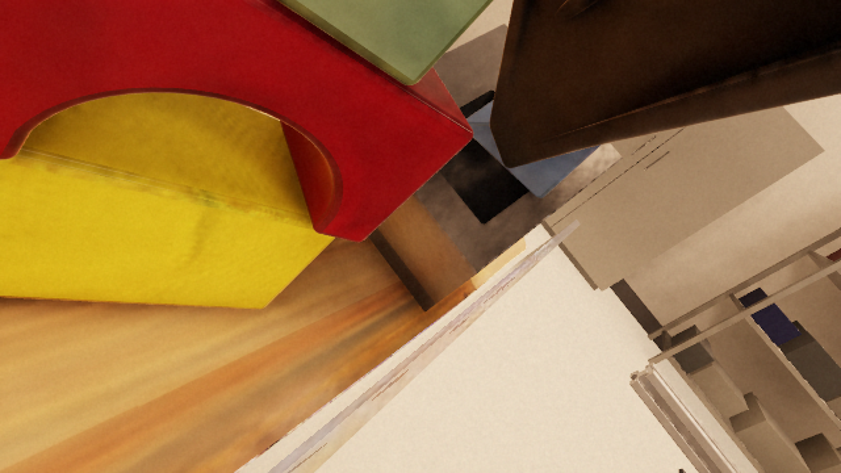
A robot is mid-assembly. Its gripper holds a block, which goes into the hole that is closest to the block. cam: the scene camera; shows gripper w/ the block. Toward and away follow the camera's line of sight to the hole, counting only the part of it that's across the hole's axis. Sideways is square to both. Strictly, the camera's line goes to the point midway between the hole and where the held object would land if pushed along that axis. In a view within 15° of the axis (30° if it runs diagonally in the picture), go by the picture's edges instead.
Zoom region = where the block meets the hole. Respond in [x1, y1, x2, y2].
[380, 0, 720, 340]
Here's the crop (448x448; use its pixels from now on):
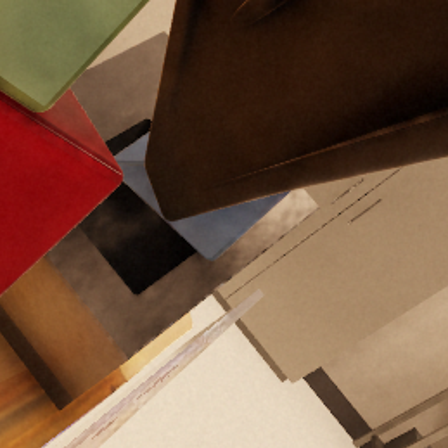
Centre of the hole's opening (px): (142, 201)
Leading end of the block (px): (195, 180)
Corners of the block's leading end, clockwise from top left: (103, 165), (183, 108), (279, 195), (210, 265)
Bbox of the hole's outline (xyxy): [40, 117, 237, 296]
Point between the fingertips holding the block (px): (207, 167)
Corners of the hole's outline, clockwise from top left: (40, 179), (148, 117), (237, 221), (135, 296)
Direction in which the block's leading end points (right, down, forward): [-0.30, 0.45, 0.84]
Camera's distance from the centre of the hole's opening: 12.4 cm
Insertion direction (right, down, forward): [-0.24, 0.34, 0.91]
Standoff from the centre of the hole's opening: 3.1 mm
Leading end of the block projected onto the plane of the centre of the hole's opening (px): (189, 188)
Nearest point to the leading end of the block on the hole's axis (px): (148, 193)
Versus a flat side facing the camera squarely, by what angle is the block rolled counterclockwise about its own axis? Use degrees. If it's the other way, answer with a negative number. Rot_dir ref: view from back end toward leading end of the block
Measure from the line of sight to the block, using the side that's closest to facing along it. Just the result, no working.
-8
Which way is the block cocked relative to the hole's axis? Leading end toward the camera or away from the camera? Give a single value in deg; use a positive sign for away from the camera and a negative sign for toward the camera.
-8
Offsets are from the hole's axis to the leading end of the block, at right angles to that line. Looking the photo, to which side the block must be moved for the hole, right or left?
Left
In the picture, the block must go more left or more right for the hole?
More left
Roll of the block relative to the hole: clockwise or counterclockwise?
Counterclockwise
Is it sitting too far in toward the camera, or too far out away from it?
Too far out away from it
